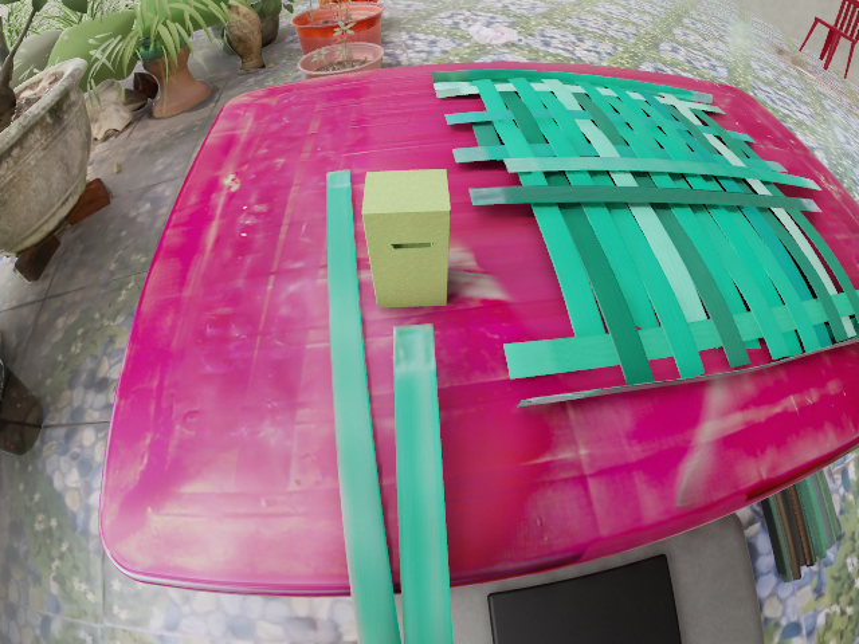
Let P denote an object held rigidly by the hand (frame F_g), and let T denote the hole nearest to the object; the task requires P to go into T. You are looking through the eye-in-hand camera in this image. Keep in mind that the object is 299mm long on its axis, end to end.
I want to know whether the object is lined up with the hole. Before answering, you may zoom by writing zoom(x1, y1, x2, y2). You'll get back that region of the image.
zoom(290, 120, 580, 410)
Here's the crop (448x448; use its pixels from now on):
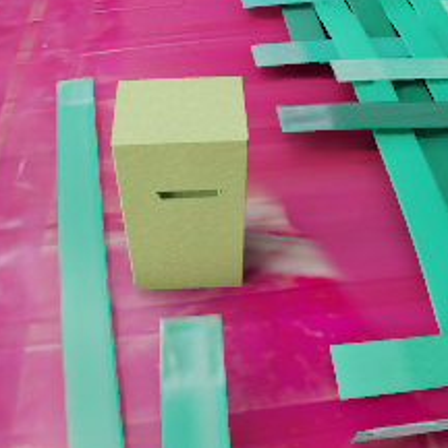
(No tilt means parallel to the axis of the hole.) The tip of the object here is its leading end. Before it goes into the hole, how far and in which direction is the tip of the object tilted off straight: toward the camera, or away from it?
4° toward the camera
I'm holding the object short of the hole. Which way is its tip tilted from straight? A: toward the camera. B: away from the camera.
A
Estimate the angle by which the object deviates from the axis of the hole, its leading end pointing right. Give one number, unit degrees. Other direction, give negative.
-1
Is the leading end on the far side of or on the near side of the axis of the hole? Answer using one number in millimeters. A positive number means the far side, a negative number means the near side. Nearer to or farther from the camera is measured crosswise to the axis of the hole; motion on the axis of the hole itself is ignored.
14.1
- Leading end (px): (190, 315)
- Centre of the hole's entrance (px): (189, 194)
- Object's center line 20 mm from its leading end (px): (192, 387)
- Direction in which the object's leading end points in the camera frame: [-0.05, -0.86, 0.51]
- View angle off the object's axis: 60°
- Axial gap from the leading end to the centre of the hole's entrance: 29.0 mm
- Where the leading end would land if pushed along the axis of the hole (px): (188, 229)
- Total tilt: 4°
